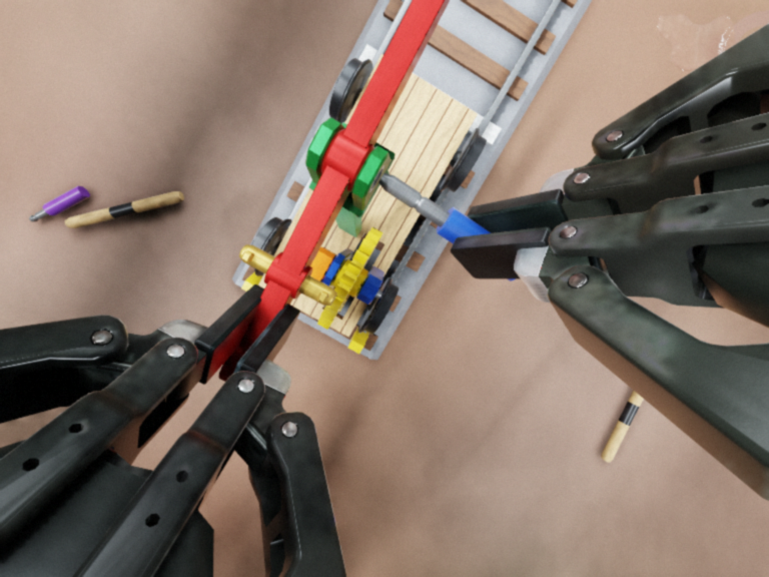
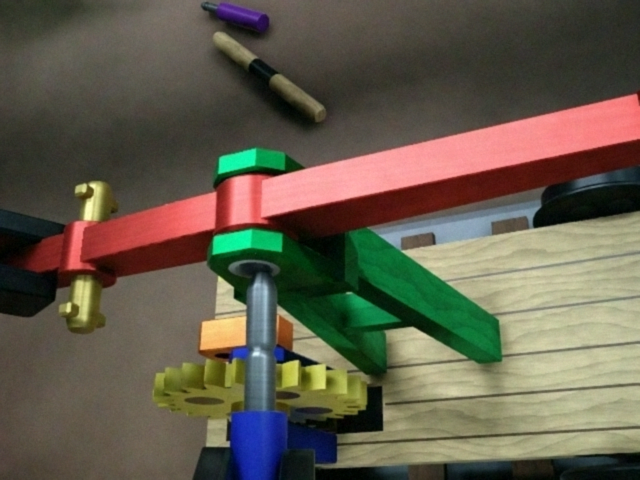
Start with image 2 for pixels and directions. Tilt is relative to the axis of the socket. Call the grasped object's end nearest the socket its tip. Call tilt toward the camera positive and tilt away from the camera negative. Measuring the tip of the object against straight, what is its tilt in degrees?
+6°
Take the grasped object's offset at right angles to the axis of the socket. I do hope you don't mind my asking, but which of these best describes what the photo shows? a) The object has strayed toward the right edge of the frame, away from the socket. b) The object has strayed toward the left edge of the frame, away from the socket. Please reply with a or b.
a
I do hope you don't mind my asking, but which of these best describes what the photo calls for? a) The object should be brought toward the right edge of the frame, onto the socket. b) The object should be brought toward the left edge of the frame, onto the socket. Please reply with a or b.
b
